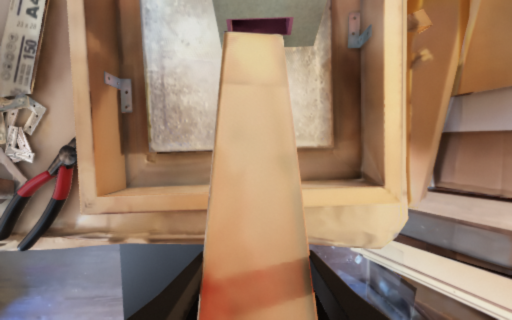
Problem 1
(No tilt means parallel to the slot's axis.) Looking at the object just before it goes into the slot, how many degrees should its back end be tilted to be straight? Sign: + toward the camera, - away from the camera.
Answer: -14.9°
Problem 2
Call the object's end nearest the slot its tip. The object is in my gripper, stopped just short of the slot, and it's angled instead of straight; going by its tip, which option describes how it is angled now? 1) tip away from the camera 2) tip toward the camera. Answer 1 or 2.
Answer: 1
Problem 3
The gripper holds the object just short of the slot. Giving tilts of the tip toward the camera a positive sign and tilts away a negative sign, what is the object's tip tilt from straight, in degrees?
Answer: -14.9°
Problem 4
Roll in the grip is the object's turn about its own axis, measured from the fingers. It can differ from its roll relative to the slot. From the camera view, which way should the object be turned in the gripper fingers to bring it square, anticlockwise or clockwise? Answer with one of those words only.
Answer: anticlockwise
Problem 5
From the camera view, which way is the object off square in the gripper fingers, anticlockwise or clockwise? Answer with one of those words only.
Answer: clockwise
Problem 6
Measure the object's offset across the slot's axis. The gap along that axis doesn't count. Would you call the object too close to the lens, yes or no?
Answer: No
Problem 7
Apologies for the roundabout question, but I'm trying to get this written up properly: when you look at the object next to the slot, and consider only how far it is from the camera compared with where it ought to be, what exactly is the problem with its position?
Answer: It's too far from the camera
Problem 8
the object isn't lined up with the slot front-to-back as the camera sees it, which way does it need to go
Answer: forward, toward the camera
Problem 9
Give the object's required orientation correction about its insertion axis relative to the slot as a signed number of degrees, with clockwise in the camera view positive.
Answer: -5.1°
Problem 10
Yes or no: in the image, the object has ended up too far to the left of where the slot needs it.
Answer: Yes
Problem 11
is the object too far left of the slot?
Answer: yes
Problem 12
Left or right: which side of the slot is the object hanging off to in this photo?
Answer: left
